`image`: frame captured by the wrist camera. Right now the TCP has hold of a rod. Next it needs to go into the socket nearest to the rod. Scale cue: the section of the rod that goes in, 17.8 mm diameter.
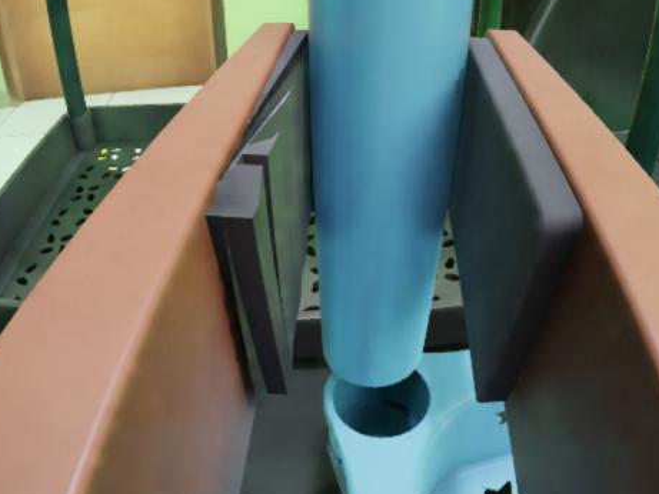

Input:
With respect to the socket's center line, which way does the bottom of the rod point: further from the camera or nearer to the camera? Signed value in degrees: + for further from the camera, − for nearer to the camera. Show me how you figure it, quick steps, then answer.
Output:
Bottom at [372, 352]
50 mm back along its center line: [386, 84]
If it were straight, that would be at [385, 94]
The difference has a component of 9.9 px further from the camera
At about 3.17 px/mm, that's 9.9 / 3.17 = 3.1 mm
Its upper end leans asin(3.1 / 50) = 4° that way, so its bottom points nearer to the camera
So: -4
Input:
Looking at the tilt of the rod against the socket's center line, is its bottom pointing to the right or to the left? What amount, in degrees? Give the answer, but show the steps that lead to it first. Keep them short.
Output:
Bottom at [372, 352]
50 mm back along its center line: [386, 84]
If it were straight, that would be at [385, 94]
The difference has a component of 0.4 px to the right
At about 8.19 px/mm, that's 0.4 / 8.19 = 0.0 mm
Its upper end leans asin(0.0 / 50) = 0° that way
So: 0°
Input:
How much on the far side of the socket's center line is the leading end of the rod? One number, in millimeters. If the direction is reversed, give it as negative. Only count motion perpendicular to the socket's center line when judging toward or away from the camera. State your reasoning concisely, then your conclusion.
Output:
Bottom at [372, 352], socket at [381, 395]
Gap along the axis ≈ 14.4 mm
Pushed straight in, it lands at [370, 392]
Its miss has a component of 2.7 px further from the camera
Scale that way ≈ 4.06 px/mm
Offset = 2.7 / 4.06 = 0.7 mm
So: 0.7
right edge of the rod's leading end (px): [421, 354]
